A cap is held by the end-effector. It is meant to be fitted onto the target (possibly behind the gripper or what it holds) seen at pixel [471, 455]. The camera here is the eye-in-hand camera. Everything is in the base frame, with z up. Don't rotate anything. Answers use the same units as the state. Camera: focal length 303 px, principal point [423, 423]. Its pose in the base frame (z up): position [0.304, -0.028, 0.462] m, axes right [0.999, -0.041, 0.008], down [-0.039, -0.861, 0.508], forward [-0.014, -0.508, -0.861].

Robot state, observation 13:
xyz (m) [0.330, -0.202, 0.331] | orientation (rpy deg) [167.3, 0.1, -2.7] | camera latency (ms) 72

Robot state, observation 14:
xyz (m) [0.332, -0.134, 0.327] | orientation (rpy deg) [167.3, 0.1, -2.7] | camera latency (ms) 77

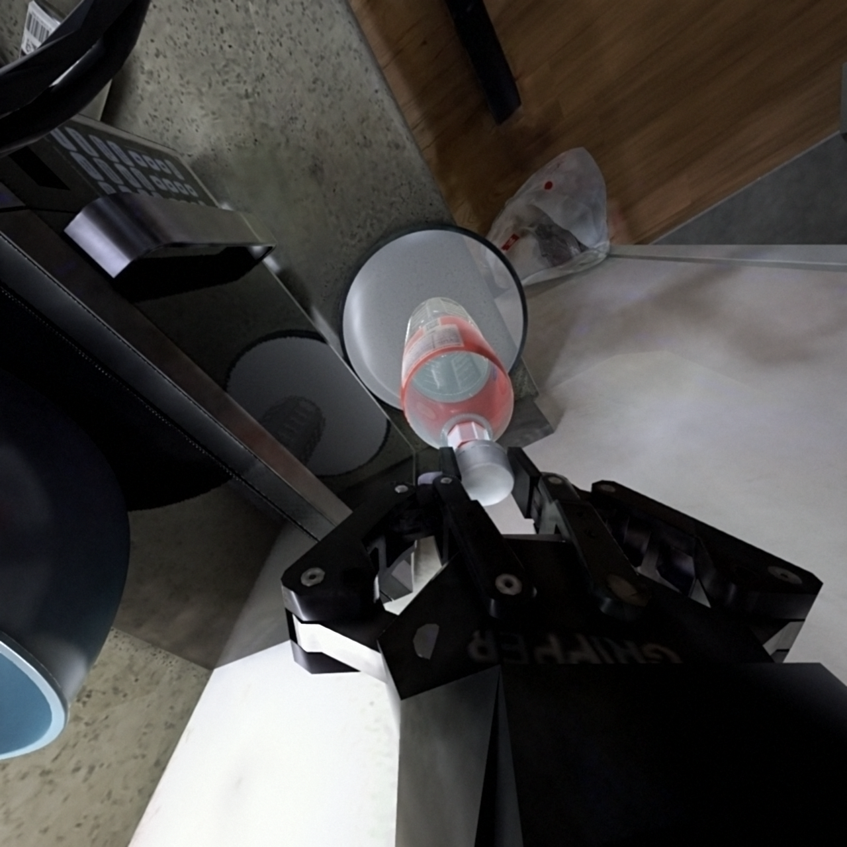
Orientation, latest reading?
[167.3, 0.1, -2.7]

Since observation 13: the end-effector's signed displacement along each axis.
[0.002, 0.068, -0.004]

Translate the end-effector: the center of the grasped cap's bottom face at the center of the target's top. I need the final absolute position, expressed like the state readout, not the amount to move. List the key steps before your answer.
Now at [0.332, -0.134, 0.327]
Move by [-0.004, 0.001, -0.003]
x: 0.332 - 0.004 = 0.328
y: -0.134 + 0.001 = -0.133
z: 0.327 - 0.003 = 0.324
=> [0.328, -0.133, 0.324]

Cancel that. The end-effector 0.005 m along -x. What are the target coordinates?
[0.327, -0.134, 0.327]
